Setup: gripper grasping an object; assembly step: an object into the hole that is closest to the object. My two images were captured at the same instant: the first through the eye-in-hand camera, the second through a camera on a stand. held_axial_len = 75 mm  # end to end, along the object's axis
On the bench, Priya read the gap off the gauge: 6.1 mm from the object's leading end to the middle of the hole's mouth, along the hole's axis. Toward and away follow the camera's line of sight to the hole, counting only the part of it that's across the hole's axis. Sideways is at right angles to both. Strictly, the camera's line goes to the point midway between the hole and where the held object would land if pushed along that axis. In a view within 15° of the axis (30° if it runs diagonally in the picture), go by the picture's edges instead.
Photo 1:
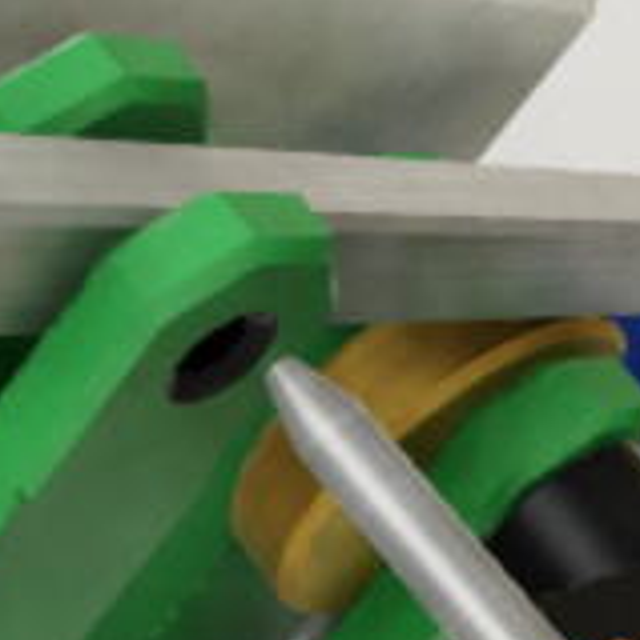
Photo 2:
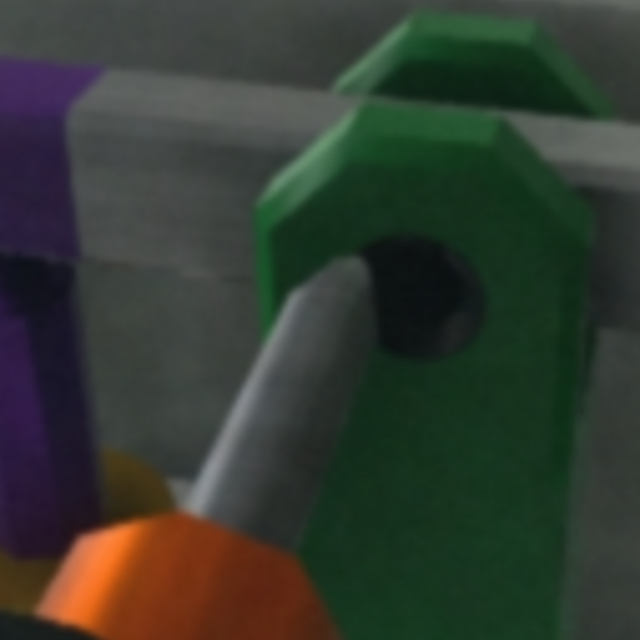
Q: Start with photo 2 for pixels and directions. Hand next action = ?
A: Shift the object 4.6 mm right and 3.9 mm away from the camera. Then slide it straight in.
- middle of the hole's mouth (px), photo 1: [222, 357]
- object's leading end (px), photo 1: [279, 369]
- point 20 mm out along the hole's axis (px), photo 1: [368, 550]
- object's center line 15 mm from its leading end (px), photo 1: [401, 514]
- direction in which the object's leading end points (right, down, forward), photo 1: [-0.60, -0.66, 0.45]
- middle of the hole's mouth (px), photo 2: [413, 298]
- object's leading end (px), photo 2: [351, 274]
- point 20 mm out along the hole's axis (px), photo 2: [341, 472]
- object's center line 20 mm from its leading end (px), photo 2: [272, 456]
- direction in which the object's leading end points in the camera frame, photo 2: [0.13, -0.49, 0.86]
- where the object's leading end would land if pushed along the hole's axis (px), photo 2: [373, 230]
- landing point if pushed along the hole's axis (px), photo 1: [235, 312]
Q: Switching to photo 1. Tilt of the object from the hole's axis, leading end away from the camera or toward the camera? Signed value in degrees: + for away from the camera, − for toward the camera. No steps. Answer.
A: -1
